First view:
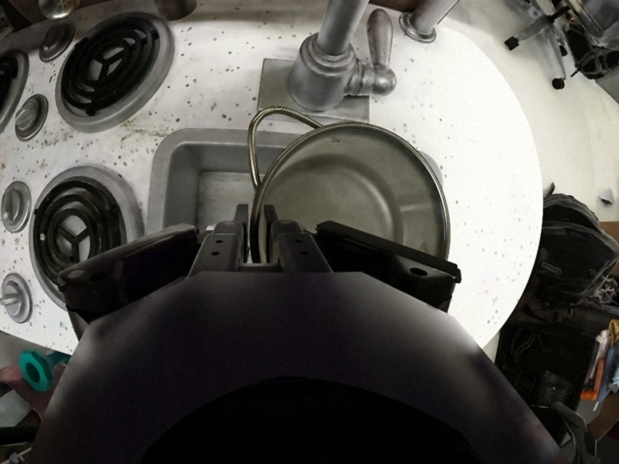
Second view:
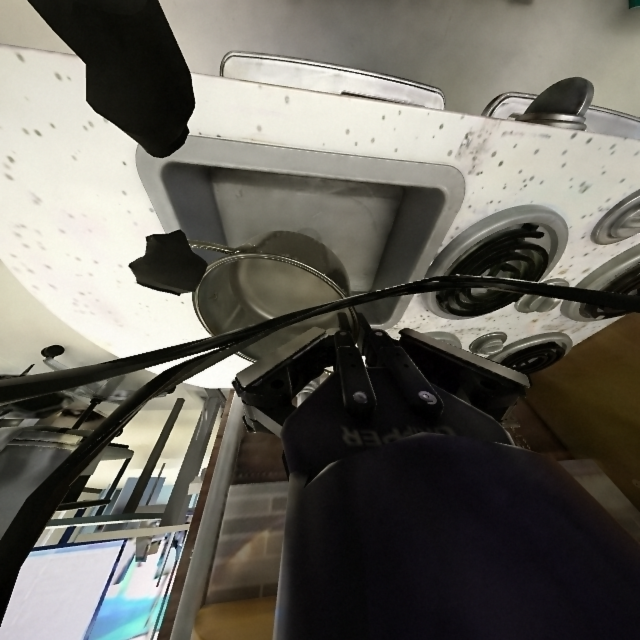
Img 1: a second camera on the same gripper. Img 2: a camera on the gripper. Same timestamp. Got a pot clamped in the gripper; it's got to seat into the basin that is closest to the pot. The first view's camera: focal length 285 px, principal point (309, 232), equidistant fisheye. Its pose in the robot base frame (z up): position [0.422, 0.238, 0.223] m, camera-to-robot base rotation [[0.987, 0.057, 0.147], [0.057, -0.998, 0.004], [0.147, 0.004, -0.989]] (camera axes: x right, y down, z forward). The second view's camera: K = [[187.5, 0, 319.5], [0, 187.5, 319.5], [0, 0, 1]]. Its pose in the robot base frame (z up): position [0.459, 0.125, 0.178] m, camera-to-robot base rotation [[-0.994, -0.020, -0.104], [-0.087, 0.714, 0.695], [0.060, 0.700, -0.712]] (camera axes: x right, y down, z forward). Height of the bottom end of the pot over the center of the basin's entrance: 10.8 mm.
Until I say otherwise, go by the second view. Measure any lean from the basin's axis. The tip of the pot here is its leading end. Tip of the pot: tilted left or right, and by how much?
Right by 10.1°

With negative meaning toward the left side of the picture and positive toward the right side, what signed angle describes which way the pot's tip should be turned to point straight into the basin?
-10.1°

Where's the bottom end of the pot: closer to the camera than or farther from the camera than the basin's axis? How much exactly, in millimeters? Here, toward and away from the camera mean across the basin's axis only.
Farther, 13 mm

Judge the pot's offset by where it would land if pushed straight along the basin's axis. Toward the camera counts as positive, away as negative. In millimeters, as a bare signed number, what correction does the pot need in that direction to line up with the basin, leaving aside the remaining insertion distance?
13
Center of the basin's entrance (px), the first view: (302, 249)
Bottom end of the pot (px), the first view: (328, 234)
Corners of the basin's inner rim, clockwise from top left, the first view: (171, 142), (431, 166), (419, 339), (163, 336)
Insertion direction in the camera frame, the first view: [-0.15, 0.00, 0.99]
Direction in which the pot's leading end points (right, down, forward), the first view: [-0.32, 0.01, 0.95]
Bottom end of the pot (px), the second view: (292, 286)
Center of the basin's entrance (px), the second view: (309, 270)
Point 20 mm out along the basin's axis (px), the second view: (310, 281)
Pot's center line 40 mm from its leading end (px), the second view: (283, 312)
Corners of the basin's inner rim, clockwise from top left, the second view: (150, 158), (454, 188), (387, 325), (218, 322)
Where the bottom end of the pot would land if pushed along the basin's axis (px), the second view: (293, 280)
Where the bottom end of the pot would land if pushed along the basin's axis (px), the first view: (325, 234)
